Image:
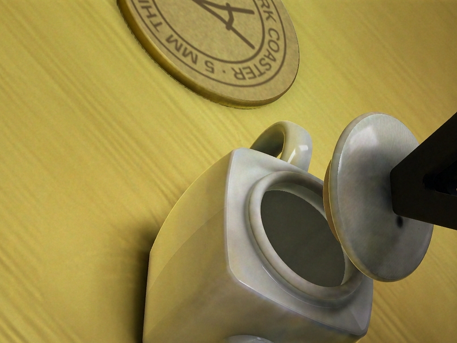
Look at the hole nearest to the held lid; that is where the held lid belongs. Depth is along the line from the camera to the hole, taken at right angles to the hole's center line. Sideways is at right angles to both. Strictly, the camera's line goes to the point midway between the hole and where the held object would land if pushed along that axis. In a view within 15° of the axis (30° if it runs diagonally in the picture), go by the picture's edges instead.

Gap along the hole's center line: 14.8 mm
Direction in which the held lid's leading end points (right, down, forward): [-0.74, 0.11, 0.66]
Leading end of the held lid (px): [356, 199]
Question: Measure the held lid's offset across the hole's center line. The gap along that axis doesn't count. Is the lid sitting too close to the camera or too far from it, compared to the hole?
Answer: Too far
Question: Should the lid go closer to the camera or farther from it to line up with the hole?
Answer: Closer
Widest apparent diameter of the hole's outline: 124 px
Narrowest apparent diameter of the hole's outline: 76 px
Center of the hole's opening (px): [311, 231]
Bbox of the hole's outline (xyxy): [261, 178, 359, 286]
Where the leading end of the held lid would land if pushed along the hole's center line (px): [328, 222]
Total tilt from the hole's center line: 25°
